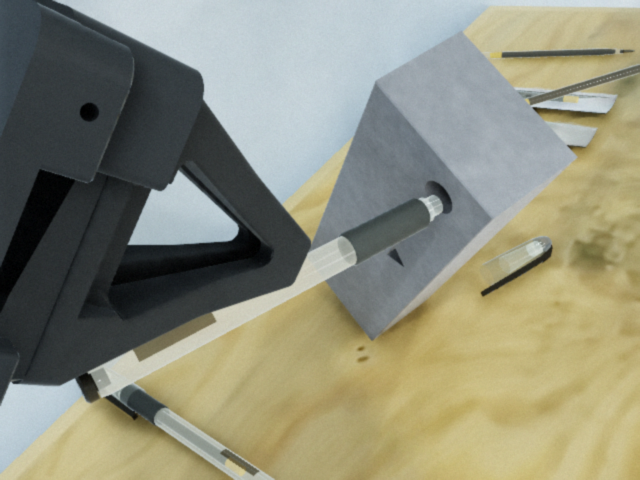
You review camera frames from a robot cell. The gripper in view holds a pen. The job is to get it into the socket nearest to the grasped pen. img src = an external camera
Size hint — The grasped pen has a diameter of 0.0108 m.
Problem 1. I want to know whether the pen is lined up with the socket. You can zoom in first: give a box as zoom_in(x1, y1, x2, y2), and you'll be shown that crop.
zoom_in(320, 140, 470, 290)
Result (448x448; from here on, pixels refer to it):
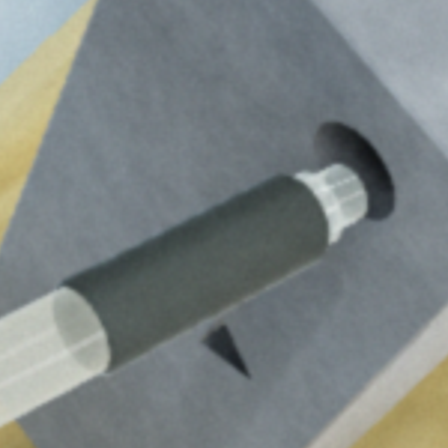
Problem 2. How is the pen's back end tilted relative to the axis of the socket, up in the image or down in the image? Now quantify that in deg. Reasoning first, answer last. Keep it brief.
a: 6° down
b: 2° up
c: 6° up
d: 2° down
Leading end at (346, 191)
30 mm back along its center line: (133, 302)
If it were straight, that would be at (140, 335)
The difference has a component of 30.2 px up in the image
At about 9.59 px/mm, that's 30.2 / 9.59 = 3.1 mm
Its back end leans asin(3.1 / 30) = 6° that way, so its leading end points down in the image
Final answer: c
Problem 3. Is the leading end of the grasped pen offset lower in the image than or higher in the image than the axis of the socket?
Lower
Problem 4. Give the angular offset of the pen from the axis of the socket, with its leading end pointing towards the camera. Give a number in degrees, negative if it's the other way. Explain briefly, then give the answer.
If it were straight, the pen would be seen about 60° from end-on
It's seen about 55° from end-on
Its back end leans 60 - 55 = 5° closer to the camera, so its leading end points farther from the camera
Final answer: -5
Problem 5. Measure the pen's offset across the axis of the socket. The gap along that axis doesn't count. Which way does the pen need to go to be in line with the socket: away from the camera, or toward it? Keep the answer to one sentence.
It needs to go away from the camera.
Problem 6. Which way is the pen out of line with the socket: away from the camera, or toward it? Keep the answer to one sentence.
It is out of line toward the camera.
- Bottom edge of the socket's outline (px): (387, 218)
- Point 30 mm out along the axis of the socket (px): (149, 312)
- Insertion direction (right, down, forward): [0.78, -0.52, 0.34]
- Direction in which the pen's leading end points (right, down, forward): [0.81, -0.41, 0.42]
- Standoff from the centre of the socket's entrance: 2.9 mm
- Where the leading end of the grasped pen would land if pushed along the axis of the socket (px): (365, 178)
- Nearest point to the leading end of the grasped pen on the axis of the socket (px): (335, 184)
